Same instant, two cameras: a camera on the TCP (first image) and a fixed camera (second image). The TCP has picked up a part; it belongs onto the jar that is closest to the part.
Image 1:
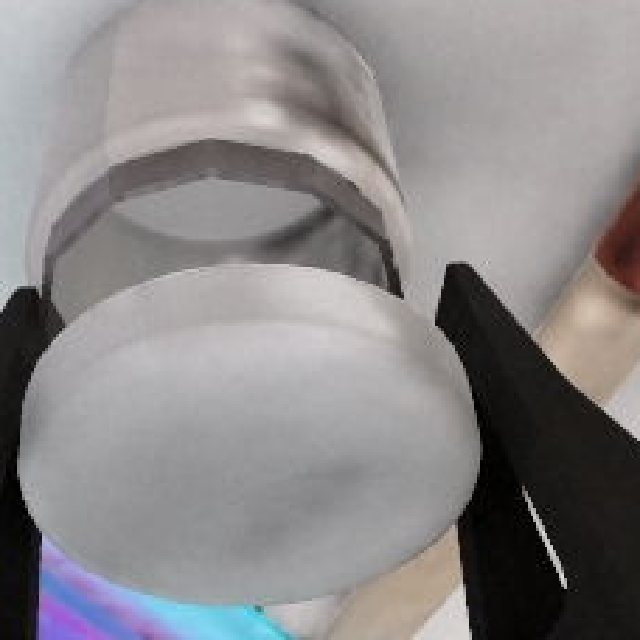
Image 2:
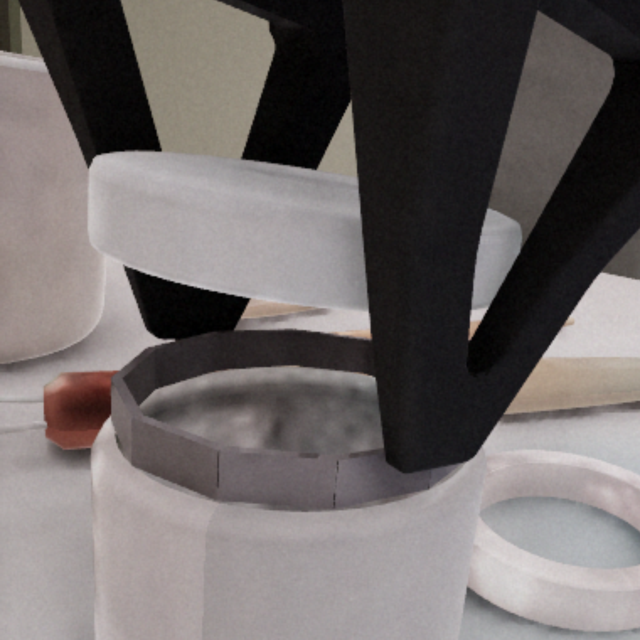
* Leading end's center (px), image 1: [247, 429]
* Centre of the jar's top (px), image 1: [221, 320]
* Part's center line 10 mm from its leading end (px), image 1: [251, 489]
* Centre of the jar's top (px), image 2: [311, 380]
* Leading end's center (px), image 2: [320, 257]
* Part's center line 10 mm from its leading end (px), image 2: [326, 192]
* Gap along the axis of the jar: 1.9 cm
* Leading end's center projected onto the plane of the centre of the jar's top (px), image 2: [311, 372]
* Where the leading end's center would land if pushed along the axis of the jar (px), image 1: [242, 330]
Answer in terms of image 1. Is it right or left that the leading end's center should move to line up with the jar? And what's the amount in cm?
0.3 cm left
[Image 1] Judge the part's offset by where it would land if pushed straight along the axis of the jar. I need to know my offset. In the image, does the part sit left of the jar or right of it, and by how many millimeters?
Right of it, 3 mm
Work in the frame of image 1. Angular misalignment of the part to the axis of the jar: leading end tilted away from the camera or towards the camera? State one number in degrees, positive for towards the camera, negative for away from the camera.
+1
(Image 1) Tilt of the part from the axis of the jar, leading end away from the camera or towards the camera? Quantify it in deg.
1° towards
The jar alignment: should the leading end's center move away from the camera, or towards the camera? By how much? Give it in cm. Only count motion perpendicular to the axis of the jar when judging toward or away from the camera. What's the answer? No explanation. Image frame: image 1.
0.2 cm towards
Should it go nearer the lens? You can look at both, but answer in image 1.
Yes
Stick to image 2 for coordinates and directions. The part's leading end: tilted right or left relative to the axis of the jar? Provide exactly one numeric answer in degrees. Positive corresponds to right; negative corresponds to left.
-1
